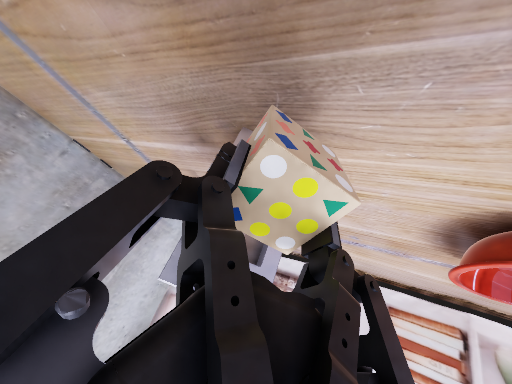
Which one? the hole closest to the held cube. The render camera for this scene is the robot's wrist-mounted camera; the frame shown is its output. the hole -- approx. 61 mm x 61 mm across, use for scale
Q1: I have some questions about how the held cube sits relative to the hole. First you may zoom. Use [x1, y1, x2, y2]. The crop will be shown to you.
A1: [110, 120, 320, 330]
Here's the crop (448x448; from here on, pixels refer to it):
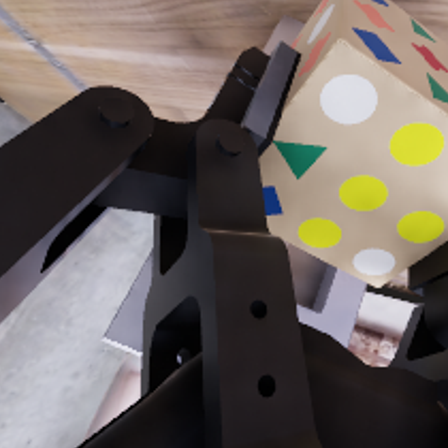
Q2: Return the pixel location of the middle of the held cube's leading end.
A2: [309, 184]
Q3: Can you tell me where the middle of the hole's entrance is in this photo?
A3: [282, 218]
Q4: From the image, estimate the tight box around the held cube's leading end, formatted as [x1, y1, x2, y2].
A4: [211, 98, 378, 290]
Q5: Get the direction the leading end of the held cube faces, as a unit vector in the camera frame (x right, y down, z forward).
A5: [-0.56, 0.63, 0.54]
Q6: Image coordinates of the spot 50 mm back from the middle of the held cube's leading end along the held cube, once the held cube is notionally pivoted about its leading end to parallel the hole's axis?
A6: [360, 116]
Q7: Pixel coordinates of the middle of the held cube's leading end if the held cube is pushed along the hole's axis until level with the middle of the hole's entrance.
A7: [284, 218]
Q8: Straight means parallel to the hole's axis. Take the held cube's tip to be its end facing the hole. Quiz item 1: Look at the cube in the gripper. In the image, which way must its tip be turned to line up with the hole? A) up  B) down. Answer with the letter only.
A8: A
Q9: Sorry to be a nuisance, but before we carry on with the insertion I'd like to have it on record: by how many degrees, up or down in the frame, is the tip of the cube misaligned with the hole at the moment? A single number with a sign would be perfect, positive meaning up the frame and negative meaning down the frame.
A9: -22°
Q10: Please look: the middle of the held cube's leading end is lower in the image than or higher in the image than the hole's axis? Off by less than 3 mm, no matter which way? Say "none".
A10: none
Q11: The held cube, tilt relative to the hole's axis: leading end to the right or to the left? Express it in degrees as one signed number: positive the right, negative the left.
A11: -22
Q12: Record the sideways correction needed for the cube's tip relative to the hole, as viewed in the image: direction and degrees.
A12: Right, 22°
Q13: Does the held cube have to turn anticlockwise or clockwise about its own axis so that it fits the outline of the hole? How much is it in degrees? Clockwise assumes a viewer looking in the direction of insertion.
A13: clockwise, 4°
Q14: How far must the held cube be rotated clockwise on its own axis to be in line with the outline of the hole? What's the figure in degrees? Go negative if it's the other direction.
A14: 4
